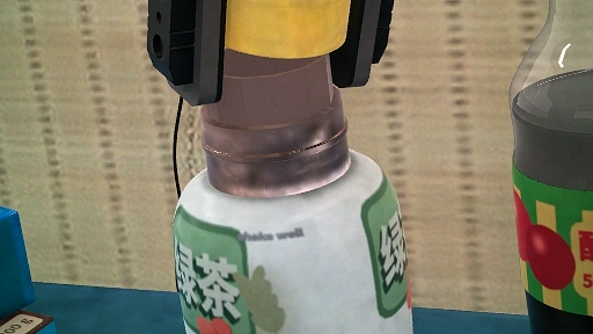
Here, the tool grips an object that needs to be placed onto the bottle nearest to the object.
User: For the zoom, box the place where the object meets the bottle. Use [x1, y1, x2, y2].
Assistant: [170, 0, 410, 240]
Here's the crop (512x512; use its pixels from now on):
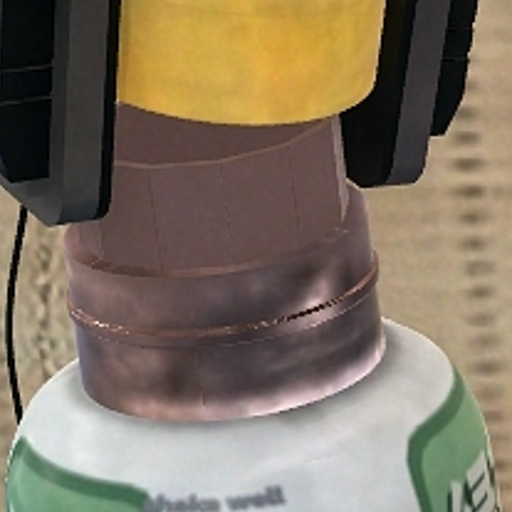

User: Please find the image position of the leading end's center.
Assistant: [215, 60]

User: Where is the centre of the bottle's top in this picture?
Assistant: [202, 122]

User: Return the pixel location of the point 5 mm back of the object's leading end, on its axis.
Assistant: [219, 23]

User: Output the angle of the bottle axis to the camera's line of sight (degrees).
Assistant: 72.8

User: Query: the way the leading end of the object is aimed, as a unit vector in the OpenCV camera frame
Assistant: [-0.12, 0.88, 0.46]

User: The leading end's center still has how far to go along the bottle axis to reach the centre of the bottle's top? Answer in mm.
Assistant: 7 mm

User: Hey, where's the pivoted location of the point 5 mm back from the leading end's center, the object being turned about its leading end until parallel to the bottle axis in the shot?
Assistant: [210, 22]

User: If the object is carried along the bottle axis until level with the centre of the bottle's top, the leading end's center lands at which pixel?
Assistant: [222, 116]

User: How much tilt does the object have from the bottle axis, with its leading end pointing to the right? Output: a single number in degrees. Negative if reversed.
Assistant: -13.0

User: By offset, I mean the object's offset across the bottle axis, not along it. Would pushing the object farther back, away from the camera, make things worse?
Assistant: Yes

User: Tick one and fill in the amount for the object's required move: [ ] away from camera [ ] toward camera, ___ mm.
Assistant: Toward camera, 2 mm

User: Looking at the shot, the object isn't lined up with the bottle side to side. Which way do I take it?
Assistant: Left

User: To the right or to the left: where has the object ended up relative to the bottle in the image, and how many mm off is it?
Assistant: To the right, 3 mm

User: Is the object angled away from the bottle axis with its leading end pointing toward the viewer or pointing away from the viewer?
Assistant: away

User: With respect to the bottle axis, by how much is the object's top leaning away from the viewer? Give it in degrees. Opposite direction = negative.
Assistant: -6.5
